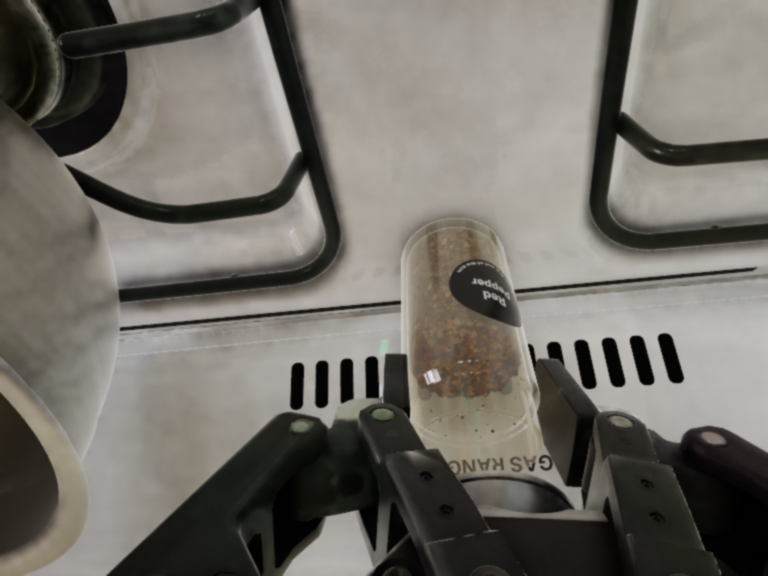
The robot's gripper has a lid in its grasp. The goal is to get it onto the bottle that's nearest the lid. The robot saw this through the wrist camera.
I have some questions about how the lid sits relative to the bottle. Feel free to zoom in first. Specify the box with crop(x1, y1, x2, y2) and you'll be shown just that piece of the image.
crop(360, 326, 610, 576)
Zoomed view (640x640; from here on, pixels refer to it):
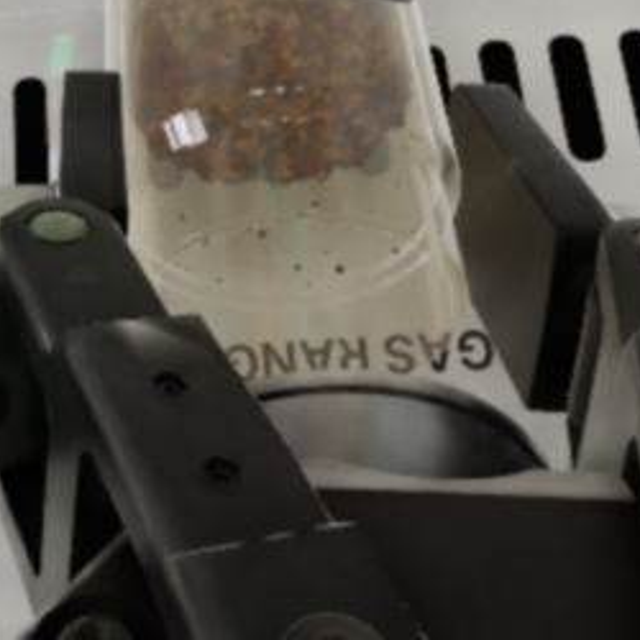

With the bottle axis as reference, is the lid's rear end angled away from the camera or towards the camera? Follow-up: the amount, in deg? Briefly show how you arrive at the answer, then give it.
If it were straight, the lid would be seen about 66° from end-on
It's seen about 57° from end-on
Its rear end leans 66 - 57 = 9° towards the camera, so its leading end points away from the camera
Final answer: towards, 9°

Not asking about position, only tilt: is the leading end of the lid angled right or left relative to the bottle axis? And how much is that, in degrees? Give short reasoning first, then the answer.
Leading end at (321, 517)
10 mm back along its center line: (337, 613)
If it were straight, that would be at (334, 622)
The difference has a component of 3.7 px right
At about 10.65 px/mm, that's 3.7 / 10.65 = 0.3 mm
Its rear end leans asin(0.3 / 10) = 2° that way, so its leading end points left
Final answer: left, 2°

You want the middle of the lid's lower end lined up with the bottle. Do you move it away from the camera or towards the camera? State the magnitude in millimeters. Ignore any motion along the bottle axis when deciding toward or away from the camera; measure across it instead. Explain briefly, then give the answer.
Leading end at (321, 517), bottle at (295, 316)
Gap along the axis ≈ 22.9 mm
Pushed straight on, it lands at (297, 316)
Its miss has a component of 0.2 px towards the camera
Scale that way ≈ 4.86 px/mm
Offset = 0.2 / 4.86 = 0.0 mm
Final answer: 0.0 mm

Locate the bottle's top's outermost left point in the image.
(124, 330)

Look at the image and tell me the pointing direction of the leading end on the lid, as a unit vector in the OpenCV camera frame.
[0.02, -0.52, 0.85]

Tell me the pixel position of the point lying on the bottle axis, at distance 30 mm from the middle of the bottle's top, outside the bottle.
(328, 590)
